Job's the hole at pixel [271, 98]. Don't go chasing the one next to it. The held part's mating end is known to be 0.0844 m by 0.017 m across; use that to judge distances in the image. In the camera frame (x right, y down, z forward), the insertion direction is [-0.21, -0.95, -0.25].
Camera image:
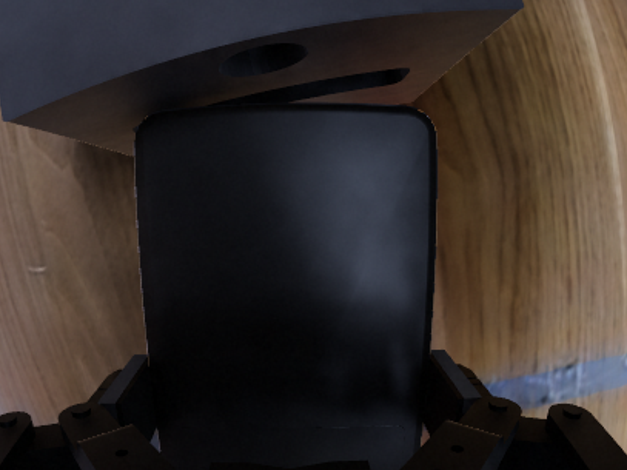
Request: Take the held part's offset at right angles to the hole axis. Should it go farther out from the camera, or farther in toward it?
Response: Farther out from the camera, 17.9 mm.
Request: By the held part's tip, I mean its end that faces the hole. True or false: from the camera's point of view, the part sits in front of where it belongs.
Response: True
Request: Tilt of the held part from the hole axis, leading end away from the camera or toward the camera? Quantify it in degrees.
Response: 1° toward
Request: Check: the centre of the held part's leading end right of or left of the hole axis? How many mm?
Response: 3.5 mm right
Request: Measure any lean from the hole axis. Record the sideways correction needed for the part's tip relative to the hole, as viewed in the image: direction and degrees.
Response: Left, 11°
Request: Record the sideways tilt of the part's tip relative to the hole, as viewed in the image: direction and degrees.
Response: Right, 11°
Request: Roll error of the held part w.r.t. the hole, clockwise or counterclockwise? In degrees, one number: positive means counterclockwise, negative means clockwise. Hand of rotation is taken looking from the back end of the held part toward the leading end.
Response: -1
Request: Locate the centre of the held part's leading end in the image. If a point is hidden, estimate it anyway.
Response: (284, 105)
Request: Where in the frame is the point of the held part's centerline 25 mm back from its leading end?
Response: (286, 192)
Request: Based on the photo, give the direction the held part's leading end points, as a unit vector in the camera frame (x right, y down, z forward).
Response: [-0.02, -0.96, -0.28]
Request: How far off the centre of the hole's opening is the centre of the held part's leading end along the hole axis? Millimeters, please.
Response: 7.4 mm
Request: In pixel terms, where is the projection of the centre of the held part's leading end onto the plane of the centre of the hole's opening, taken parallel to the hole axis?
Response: (279, 81)
